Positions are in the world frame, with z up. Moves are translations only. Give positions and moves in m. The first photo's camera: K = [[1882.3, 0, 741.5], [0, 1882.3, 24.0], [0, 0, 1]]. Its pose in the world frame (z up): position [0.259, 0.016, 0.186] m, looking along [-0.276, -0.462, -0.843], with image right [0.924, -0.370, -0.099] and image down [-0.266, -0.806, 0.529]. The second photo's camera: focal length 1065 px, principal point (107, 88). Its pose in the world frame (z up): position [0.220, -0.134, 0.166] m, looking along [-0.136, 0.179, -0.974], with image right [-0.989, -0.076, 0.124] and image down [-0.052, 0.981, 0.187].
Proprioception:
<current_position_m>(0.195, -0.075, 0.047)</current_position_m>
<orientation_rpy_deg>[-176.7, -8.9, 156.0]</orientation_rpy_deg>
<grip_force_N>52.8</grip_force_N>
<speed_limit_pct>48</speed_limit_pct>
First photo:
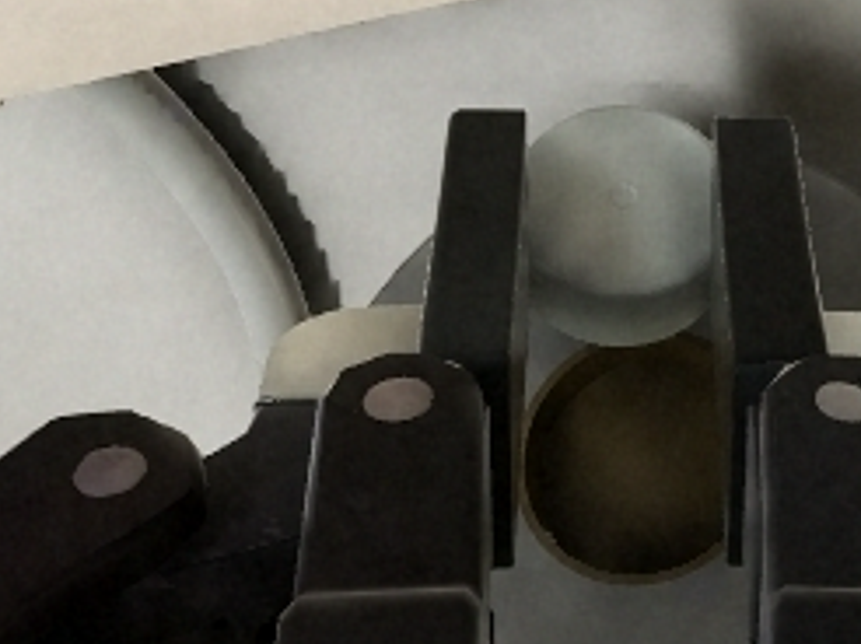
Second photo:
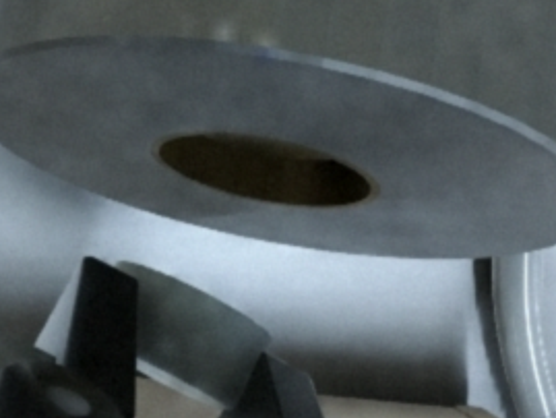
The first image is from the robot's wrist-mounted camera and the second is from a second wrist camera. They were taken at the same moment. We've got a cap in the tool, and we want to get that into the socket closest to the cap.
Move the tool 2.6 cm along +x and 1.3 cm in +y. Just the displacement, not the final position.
(0.026, 0.013, 0.000)

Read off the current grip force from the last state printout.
52.8 N
